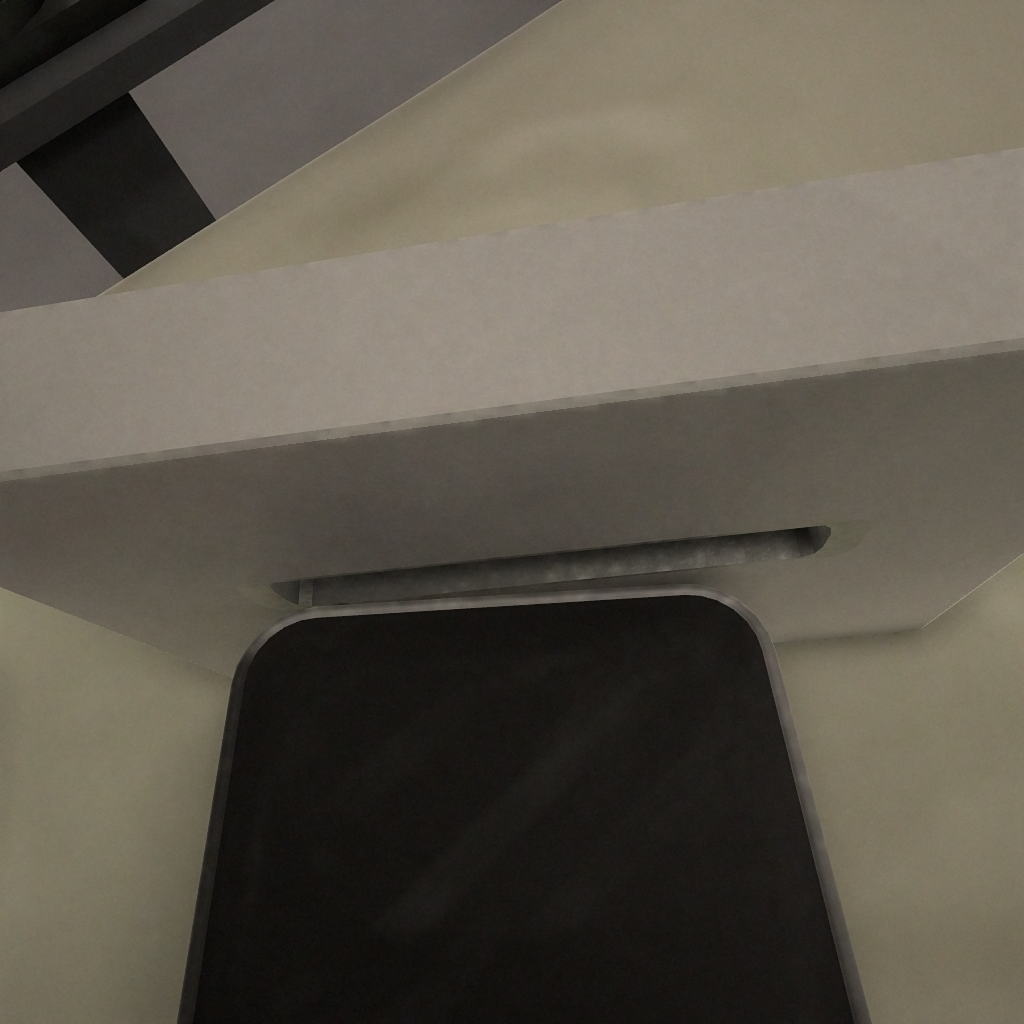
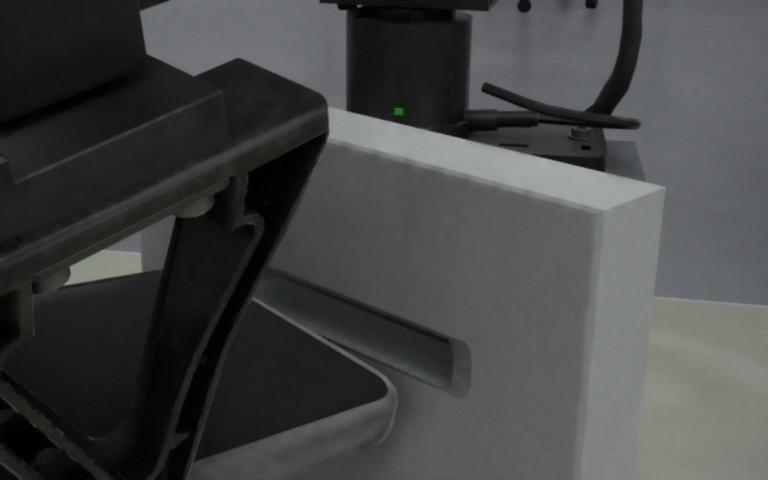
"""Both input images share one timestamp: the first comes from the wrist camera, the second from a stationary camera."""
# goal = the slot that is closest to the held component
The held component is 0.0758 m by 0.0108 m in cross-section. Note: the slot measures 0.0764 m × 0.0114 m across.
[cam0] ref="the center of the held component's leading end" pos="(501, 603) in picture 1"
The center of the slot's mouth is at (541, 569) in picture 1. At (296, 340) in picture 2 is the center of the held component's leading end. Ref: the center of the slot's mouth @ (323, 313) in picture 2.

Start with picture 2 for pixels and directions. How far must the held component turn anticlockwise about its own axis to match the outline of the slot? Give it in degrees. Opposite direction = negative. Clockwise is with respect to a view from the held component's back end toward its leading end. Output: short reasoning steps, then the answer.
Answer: Across its leading end, its midline runs from (293, 360) to (300, 320)
Matched to the slot, that would run from (295, 361) to (298, 319)
So it's rolled about 7° clockwise
Answer: 7
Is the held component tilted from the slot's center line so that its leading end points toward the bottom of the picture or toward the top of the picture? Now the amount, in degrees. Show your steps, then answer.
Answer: Leading end at (296, 340)
50 mm back along its center line: (114, 387)
If it were straight, that would be at (111, 413)
The difference has a component of 23.4 px toward the top of the picture
At about 5.02 px/mm, that's 23.4 / 5.02 = 4.7 mm
Its back end leans asin(4.7 / 50) = 5° that way, so its leading end points toward the bottom of the picture
Answer: Down, 5 degrees
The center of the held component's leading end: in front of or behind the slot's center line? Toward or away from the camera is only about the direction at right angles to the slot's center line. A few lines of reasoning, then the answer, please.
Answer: Picture 2: leading end at (296, 340), slot at (323, 313)
Picture 1: leading end at (501, 603), slot at (541, 569)
Let g be the gap along the axis, d the offset away from picture 2's camera, and s the offset downward in picture 2
s ≈ 3.6 mm
In picture 2 it looks 7.9 mm out along the axis: 0.78 g + 0.63 d - 0.01 s = 7.9
In picture 1 it looks -6.4 mm across the axis (right is positive): -0.8 d + 0.6 s = -6.4
Solving: g = 1.5 mm, d = 10.7 mm
Answer: Behind
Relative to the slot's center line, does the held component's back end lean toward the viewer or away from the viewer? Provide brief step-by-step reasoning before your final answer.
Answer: If it were straight, the held component would be seen about 53° from end-on
It's seen about 48° from end-on
Its back end leans 53 - 48 = 5° toward the viewer, so its leading end points away from the viewer
Answer: Toward
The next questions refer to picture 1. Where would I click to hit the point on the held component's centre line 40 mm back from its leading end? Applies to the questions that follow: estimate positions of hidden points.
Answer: (514, 906)
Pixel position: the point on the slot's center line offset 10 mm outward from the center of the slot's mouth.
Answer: (546, 640)
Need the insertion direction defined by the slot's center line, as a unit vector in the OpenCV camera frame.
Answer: [-0.05, -0.91, 0.42]
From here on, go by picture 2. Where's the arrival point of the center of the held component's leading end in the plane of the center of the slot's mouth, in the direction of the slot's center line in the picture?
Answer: (302, 338)
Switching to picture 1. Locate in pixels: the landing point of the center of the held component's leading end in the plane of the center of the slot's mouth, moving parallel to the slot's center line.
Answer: (500, 593)
